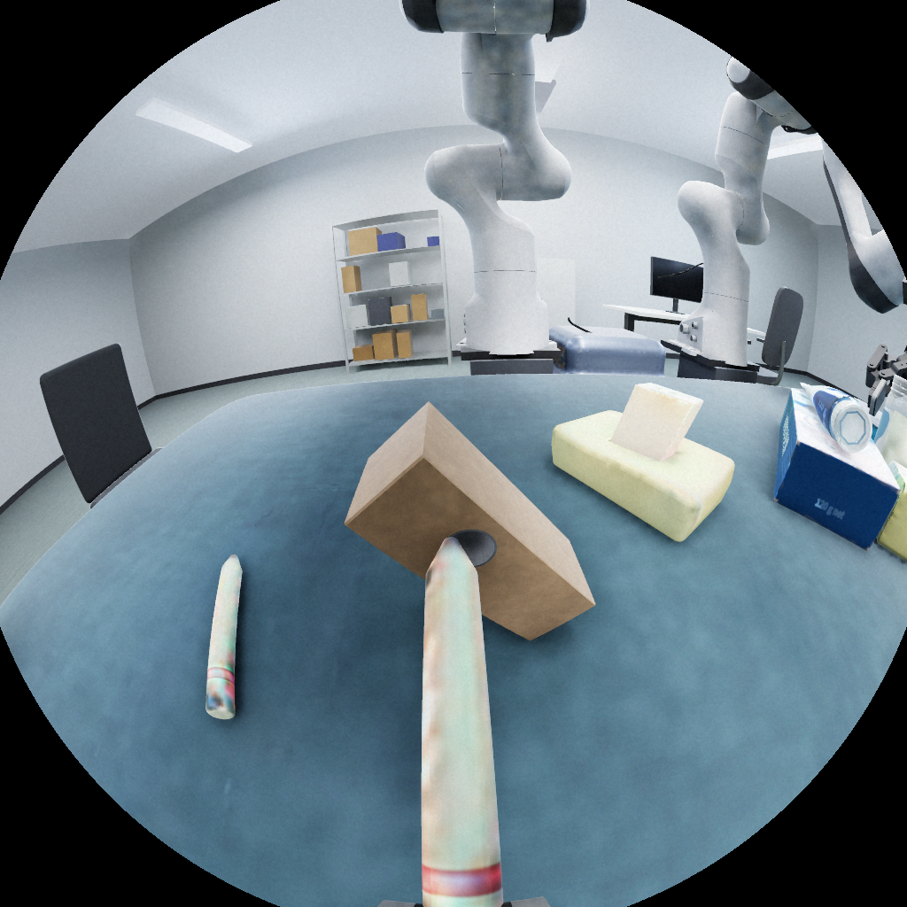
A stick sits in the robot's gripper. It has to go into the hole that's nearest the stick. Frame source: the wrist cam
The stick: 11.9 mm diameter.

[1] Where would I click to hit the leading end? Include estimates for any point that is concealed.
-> (450, 541)

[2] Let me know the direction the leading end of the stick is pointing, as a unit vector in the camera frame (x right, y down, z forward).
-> [-0.03, -0.55, 0.84]

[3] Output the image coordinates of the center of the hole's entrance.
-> (469, 549)

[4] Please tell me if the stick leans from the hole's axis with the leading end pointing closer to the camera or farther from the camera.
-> closer

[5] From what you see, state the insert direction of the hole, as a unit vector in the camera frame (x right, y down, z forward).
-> [-0.03, -0.47, 0.88]

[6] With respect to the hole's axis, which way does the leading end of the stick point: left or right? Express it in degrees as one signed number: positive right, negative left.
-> +0.6

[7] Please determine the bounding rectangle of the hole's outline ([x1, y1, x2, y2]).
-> [444, 531, 494, 566]

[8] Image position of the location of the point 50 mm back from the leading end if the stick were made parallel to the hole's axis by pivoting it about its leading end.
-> (458, 743)

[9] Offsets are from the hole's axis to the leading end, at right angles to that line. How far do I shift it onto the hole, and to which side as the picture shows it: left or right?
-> 4.7 mm to the right

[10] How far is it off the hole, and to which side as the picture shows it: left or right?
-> 4.7 mm to the left

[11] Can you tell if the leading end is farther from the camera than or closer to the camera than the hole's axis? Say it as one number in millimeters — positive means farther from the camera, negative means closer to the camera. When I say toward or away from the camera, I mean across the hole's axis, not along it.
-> -5.9

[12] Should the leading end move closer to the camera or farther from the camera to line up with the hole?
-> farther

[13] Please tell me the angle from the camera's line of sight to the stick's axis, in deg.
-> 48.4 degrees

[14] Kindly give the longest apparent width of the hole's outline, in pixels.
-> 50 px

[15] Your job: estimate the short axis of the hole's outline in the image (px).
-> 35 px

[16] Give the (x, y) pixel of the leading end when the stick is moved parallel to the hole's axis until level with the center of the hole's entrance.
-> (450, 535)

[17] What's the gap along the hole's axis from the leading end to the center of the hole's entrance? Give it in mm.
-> 2.2 mm

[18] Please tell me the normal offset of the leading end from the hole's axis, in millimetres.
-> 7.5 mm
